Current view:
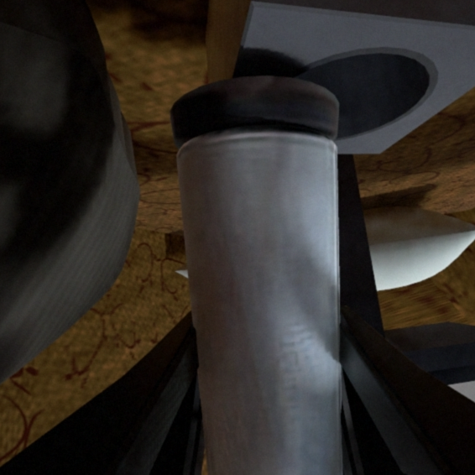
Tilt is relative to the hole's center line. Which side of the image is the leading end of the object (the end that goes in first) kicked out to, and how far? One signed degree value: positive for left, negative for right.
-3°
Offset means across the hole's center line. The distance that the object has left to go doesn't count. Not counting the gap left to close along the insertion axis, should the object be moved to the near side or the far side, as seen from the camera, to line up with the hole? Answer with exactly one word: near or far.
far
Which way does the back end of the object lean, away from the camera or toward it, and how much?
Away from the camera, 5 degrees.
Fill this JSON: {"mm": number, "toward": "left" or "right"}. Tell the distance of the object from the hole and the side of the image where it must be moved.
{"mm": 26.3, "toward": "right"}
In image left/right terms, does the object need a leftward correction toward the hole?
No
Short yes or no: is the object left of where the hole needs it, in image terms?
Yes
